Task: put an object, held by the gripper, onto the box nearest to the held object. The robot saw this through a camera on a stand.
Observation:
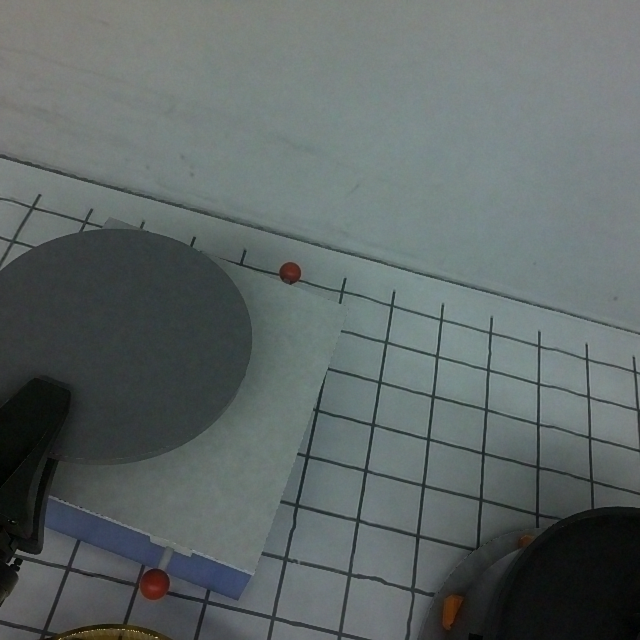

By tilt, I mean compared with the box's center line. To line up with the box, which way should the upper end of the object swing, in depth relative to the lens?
Toward the lens
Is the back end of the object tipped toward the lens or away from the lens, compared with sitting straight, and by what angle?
Away from the lens, 4°
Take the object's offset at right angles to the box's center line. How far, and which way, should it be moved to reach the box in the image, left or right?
30.8 mm right
